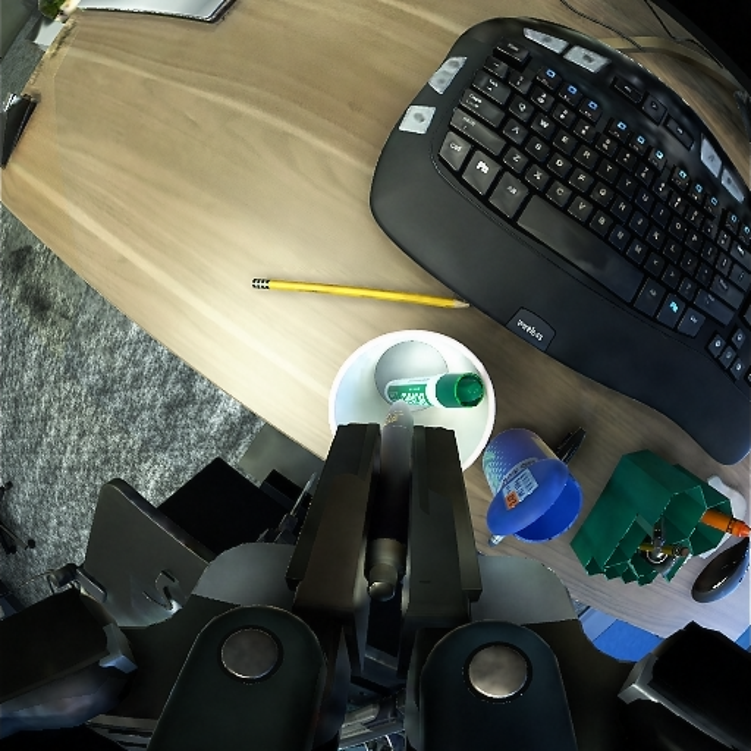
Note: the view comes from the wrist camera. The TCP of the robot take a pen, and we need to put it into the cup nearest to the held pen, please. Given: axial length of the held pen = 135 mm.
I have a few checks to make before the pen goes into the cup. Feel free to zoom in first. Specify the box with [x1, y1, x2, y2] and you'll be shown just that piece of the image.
[210, 170, 610, 570]
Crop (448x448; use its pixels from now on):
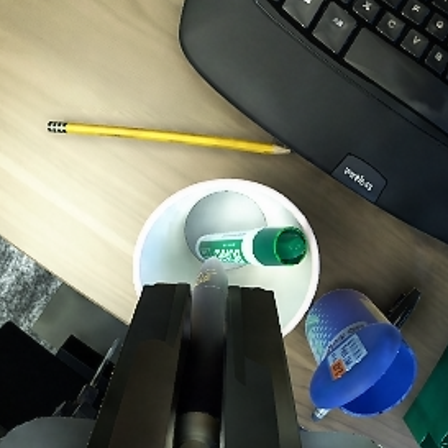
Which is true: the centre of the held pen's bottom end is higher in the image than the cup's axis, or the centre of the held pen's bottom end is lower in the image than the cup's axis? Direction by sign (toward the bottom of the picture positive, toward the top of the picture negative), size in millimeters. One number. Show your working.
Leading end at [213, 262], cup at [226, 273]
Gap along the axis ≈ 26.7 mm
Pushed straight in, it lands at [215, 247]
Its miss has a component of 25.0 px toward the top of the picture
Scale that way ≈ 2.07 px/mm
Offset = 25.0 / 2.07 = 12.1 mm
Answer: -12.1
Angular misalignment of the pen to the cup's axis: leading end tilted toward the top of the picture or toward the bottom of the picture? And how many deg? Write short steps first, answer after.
Leading end at [213, 262]
50 mm back along its center line: [211, 289]
If it were straight, that would be at [209, 307]
The difference has a component of 18.0 px toward the top of the picture
At about 3.24 px/mm, that's 18.0 / 3.24 = 5.6 mm
Its tail end leans asin(5.6 / 50) = 6° that way, so its leading end points toward the bottom of the picture
Answer: Down, 6°
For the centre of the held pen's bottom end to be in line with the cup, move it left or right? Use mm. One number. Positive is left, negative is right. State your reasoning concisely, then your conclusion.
Leading end at [213, 262], cup at [226, 273]
Gap along the axis ≈ 26.7 mm
Pushed straight in, it lands at [215, 247]
Its miss has a component of 12.0 px left
Scale that way ≈ 2.14 px/mm
Offset = 12.0 / 2.14 = 5.6 mm
Answer: -5.6
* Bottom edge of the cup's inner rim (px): [224, 352]
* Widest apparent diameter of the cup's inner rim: 173 px
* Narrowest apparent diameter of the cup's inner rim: 164 px
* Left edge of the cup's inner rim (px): [139, 270]
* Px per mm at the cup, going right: 2.1
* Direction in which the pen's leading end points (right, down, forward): [0.08, -0.08, 0.99]
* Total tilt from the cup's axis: 6°
